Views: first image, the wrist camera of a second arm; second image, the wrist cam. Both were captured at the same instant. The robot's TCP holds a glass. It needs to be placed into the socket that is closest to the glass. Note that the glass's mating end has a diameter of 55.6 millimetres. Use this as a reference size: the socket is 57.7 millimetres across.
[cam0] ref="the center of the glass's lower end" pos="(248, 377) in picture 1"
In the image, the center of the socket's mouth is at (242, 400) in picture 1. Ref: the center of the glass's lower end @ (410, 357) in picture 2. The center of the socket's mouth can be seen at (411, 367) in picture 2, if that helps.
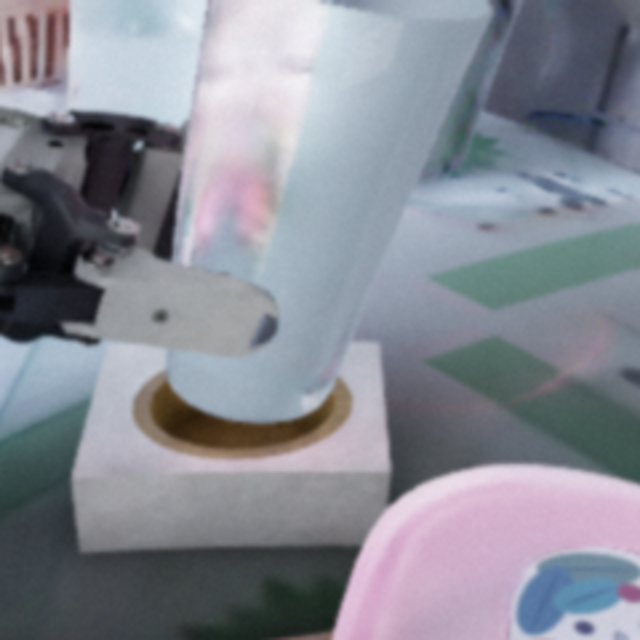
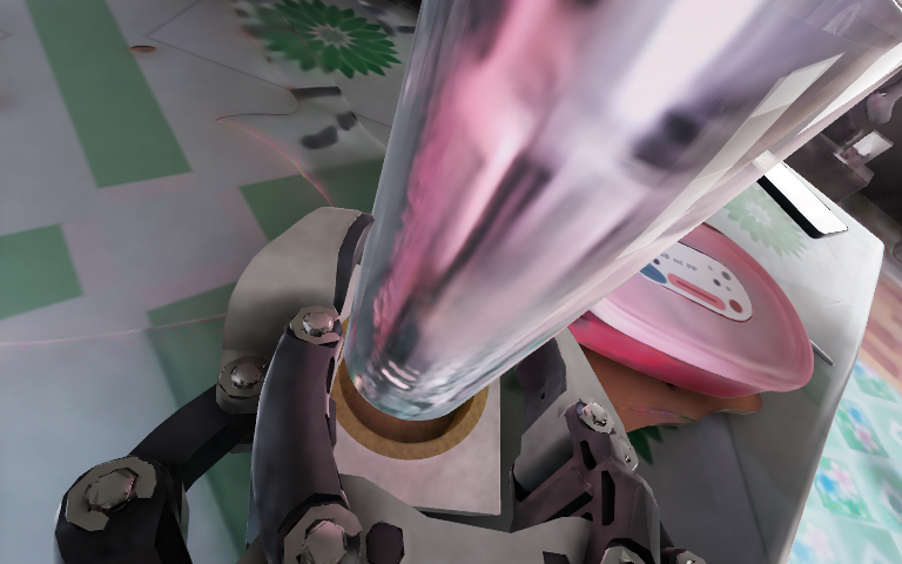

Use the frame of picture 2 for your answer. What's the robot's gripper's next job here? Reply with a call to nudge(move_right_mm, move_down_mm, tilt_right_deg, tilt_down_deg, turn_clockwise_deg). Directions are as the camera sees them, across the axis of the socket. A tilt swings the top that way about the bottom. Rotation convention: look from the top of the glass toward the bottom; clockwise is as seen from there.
nudge(2.4, 1.7, -5, 8, 0)
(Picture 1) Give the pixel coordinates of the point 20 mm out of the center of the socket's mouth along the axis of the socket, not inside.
(244, 345)
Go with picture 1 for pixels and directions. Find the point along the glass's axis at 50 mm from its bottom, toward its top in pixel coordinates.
(280, 240)
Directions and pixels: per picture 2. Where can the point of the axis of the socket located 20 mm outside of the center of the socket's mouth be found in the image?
(424, 349)
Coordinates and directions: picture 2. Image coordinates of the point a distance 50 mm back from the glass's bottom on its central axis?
(461, 278)
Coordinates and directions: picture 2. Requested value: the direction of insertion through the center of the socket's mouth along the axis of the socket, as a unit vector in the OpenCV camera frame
[-0.31, 0.53, 0.79]
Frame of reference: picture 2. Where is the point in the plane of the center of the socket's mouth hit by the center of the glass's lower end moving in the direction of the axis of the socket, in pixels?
(406, 363)
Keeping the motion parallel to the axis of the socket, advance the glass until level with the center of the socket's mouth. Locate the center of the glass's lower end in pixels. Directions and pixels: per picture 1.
(247, 396)
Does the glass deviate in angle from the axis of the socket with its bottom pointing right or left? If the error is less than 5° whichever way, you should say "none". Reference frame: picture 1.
Left
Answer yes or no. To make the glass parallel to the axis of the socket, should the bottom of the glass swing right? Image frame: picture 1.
Yes
